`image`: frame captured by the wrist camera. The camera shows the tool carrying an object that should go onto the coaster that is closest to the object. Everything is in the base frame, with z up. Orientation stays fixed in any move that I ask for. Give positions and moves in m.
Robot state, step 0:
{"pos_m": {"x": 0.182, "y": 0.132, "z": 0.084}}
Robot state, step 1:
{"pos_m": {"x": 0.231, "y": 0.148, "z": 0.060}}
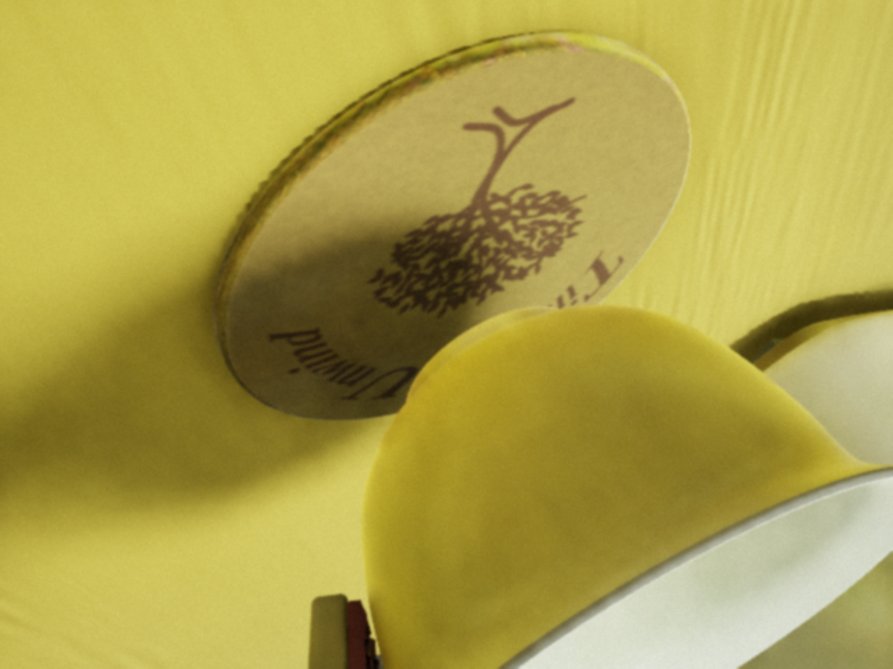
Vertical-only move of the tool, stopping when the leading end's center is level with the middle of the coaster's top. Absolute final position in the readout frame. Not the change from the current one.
{"x": 0.231, "y": 0.148, "z": 0.036}
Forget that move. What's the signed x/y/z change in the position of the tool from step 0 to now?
{"x": 0.049, "y": 0.016, "z": -0.024}
